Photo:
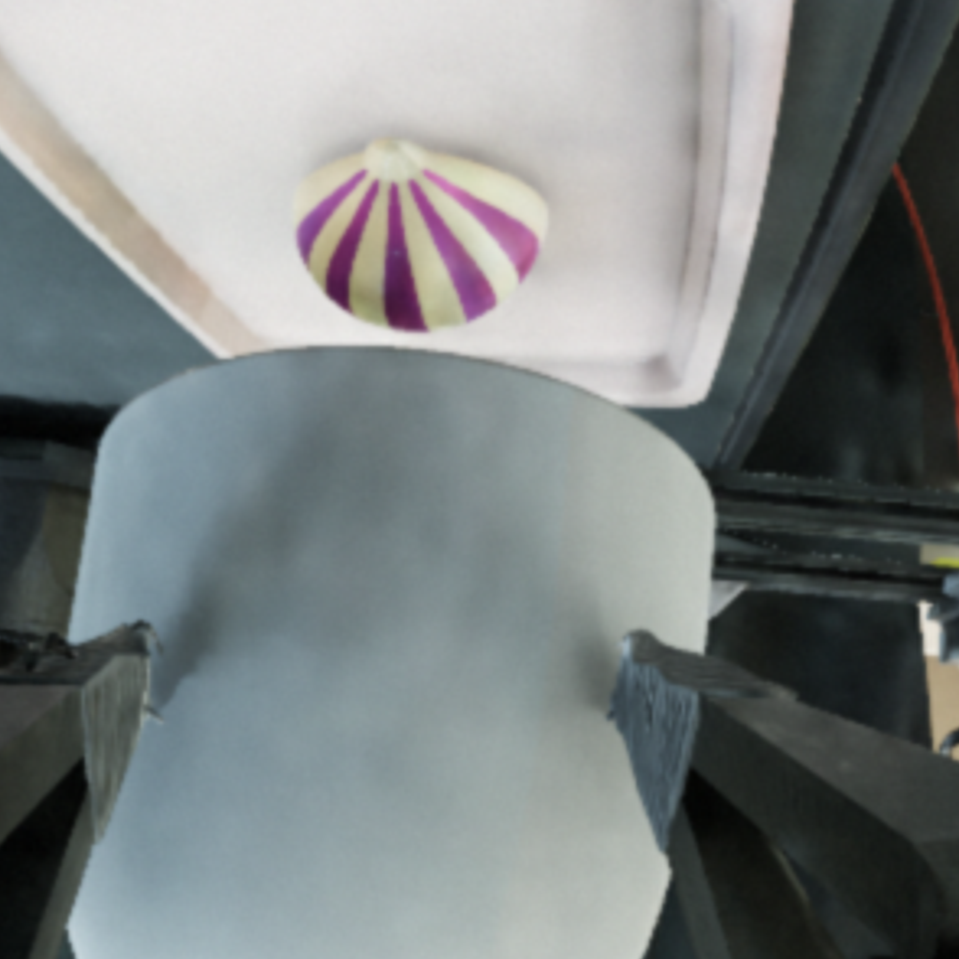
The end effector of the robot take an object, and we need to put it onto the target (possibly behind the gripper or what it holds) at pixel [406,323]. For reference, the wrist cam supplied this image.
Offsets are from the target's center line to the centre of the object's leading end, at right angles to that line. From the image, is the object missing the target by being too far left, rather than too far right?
No
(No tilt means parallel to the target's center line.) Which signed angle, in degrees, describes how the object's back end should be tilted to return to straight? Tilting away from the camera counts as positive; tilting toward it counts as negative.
+15°
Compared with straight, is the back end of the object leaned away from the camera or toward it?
Toward the camera
